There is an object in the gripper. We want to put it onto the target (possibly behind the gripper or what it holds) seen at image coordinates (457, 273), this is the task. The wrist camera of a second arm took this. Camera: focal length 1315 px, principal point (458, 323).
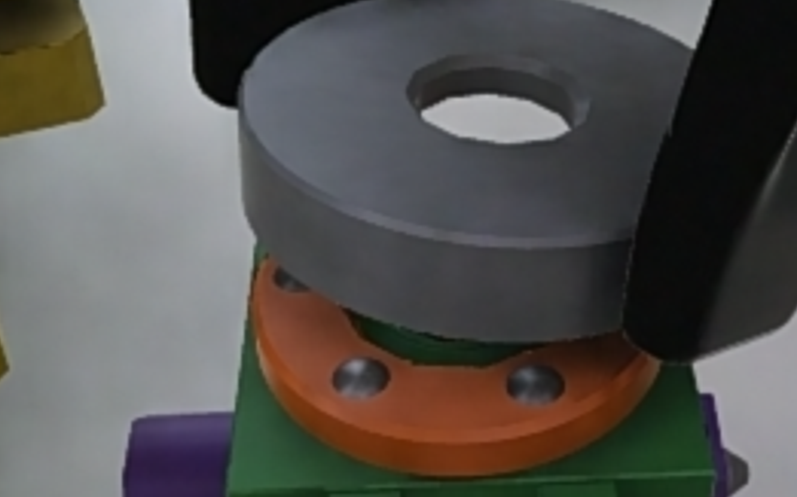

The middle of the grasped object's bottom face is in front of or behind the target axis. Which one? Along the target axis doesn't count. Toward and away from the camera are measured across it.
Behind

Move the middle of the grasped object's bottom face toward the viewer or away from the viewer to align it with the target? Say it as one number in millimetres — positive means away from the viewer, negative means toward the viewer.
-6

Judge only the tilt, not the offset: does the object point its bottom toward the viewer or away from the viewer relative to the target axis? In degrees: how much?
6° toward

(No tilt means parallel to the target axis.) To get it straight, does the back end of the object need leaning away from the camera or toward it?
Toward the camera
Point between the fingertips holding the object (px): (463, 193)
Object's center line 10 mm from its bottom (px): (497, 100)
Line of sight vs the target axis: 48°
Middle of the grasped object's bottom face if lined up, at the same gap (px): (456, 233)
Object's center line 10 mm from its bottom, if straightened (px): (487, 105)
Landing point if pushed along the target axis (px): (490, 233)
